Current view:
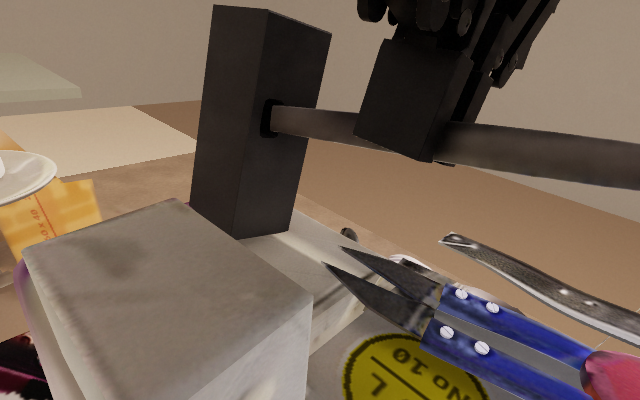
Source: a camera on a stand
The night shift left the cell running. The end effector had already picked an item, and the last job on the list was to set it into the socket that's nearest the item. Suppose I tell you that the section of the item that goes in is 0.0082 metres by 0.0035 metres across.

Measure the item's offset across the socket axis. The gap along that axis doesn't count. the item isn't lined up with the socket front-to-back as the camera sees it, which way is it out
forward, toward the camera
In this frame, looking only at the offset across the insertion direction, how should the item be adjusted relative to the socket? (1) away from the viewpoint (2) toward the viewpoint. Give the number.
1
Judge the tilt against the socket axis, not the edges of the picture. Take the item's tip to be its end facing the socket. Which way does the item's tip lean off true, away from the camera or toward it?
Toward
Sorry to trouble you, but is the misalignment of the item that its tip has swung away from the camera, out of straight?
No
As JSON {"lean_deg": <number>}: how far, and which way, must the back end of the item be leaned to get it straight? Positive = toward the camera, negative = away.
{"lean_deg": 3}
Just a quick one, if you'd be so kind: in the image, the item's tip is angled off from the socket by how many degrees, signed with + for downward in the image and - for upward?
+10°
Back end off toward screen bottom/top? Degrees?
Toward screen top, 10°
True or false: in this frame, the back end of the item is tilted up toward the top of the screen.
True
